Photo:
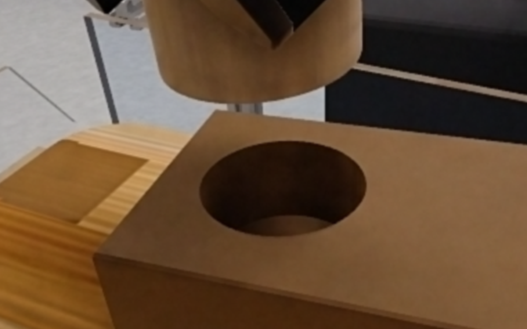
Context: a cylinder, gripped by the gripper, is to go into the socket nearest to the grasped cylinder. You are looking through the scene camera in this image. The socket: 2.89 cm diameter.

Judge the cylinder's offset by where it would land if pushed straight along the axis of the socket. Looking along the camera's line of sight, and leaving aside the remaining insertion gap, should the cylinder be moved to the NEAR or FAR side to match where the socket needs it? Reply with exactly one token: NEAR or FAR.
FAR
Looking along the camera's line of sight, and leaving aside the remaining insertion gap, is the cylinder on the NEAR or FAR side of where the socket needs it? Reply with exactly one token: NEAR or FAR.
NEAR
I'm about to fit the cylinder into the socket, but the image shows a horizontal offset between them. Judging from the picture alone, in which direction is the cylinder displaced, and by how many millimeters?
Left, 2 mm.
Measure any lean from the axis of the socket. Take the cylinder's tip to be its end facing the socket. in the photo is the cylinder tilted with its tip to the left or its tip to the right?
right
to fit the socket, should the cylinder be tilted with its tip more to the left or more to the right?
left
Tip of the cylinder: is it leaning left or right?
Right.
